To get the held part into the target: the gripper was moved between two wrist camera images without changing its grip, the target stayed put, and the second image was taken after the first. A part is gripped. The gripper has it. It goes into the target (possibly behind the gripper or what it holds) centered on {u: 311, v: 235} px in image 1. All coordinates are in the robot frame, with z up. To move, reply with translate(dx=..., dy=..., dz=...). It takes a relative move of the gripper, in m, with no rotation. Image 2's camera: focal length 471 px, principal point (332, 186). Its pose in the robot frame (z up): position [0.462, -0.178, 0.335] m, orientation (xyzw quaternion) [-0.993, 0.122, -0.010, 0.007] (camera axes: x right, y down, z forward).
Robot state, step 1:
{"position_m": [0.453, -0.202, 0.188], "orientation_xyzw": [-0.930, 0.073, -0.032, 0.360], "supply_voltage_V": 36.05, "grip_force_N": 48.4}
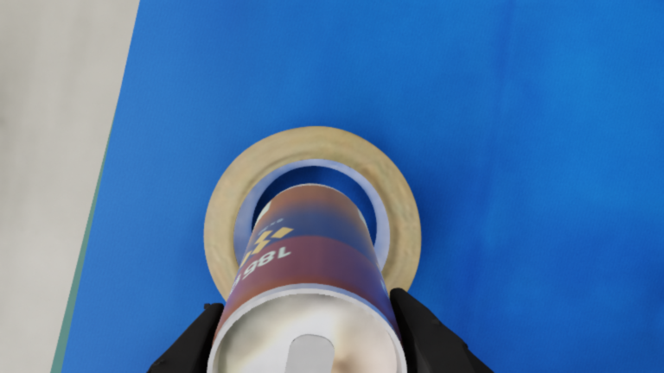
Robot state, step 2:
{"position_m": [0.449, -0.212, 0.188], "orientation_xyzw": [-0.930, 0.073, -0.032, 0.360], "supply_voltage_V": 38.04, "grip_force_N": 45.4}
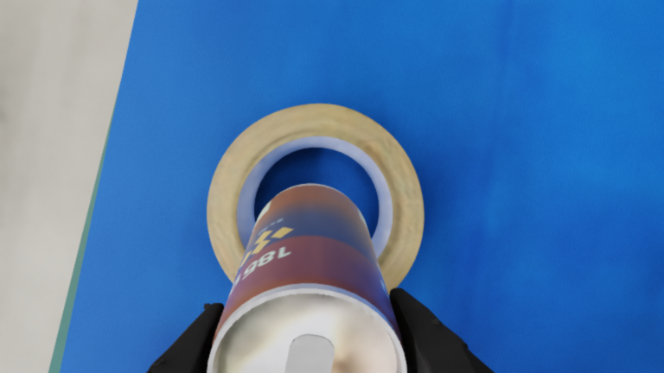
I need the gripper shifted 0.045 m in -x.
translate(dx=-0.045, dy=0.000, dz=0.000)
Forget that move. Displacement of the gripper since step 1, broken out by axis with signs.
[-0.004, -0.010, 0.000]
